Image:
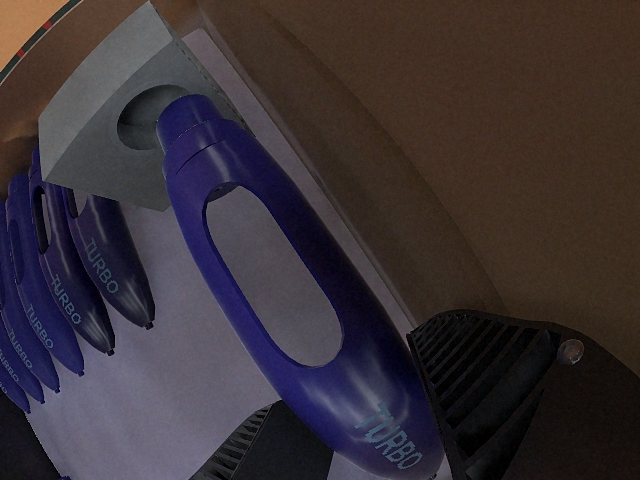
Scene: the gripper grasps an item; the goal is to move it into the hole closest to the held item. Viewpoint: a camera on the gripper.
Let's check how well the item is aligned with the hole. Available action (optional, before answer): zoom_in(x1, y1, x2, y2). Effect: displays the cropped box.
zoom_in(20, 10, 340, 330)
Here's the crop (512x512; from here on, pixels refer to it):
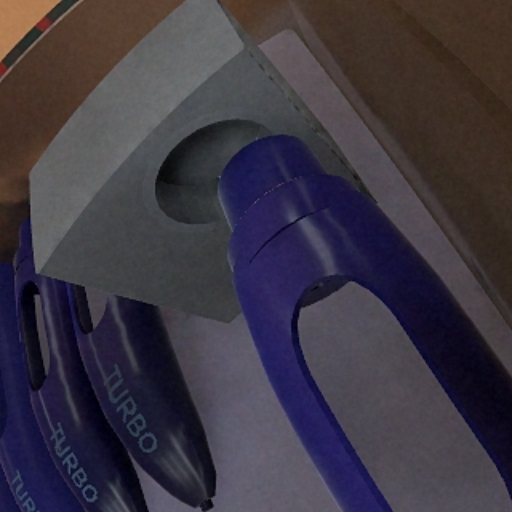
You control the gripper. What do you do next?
Shift the item 10 mm to the left and 5 mm nearer to the camera. Then guide it straight in.
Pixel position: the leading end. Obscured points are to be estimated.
x=265, y=174
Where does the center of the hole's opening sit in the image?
x=218, y=175
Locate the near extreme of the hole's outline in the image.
x=195, y=130
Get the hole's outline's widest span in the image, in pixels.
136 px
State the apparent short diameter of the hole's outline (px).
91 px
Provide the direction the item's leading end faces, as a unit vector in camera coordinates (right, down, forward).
[-0.56, -0.81, 0.15]
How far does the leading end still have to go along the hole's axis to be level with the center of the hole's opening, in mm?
3 mm
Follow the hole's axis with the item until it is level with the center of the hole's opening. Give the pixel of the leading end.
x=261, y=167
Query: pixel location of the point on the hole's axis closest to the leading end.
x=222, y=182
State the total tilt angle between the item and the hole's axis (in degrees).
1 degree
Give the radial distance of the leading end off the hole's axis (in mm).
11 mm
